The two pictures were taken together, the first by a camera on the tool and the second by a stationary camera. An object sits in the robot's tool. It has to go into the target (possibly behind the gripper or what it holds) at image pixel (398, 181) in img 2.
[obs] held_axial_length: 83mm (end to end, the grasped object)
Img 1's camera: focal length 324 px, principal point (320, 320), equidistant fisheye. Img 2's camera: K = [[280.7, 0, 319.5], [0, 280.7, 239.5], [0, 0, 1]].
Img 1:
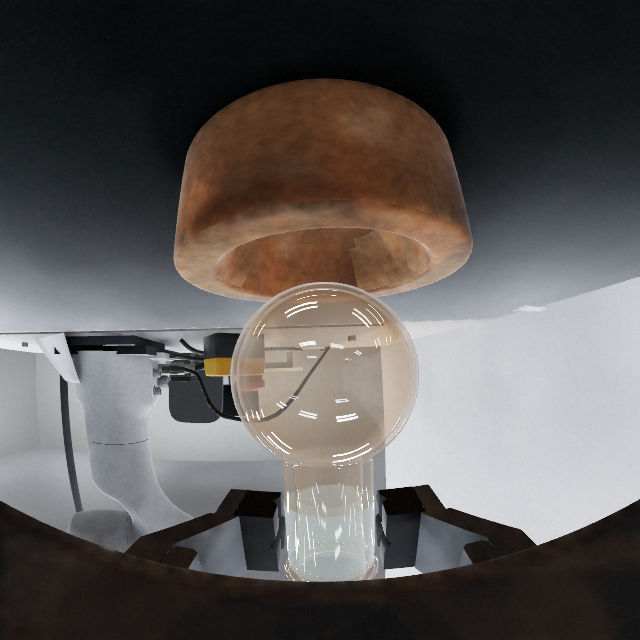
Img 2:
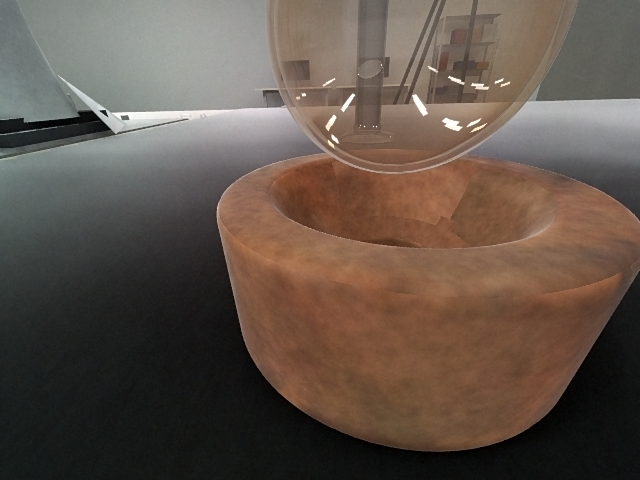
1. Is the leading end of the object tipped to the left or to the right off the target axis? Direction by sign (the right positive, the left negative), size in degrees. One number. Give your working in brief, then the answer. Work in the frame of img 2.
Leading end at (387, 170)
20 mm back along its center line: (398, 63)
If it were straight, that would be at (397, 63)
The difference has a component of 1.5 px to the right
At about 5.53 px/mm, that's 1.5 / 5.53 = 0.3 mm
Its rear end leans asin(0.3 / 20) = 1° that way, so its leading end points to the left
Answer: -1
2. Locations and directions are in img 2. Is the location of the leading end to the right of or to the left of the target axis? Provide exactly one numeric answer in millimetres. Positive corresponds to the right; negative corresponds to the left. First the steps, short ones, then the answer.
Leading end at (387, 170), target at (398, 181)
Gap along the axis ≈ 2.5 mm
Pushed straight in, it lands at (386, 181)
Its miss has a component of 11.8 px to the left
Scale that way ≈ 4.61 px/mm
Offset = 11.8 / 4.61 = 2.6 mm
Answer: -2.6
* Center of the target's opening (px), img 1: (324, 274)
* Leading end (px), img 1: (321, 285)
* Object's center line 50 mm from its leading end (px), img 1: (327, 471)
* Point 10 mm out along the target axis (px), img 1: (326, 311)
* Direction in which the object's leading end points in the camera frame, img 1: [-0.03, -0.99, 0.17]
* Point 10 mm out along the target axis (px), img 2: (403, 134)
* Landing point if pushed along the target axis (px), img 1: (320, 276)
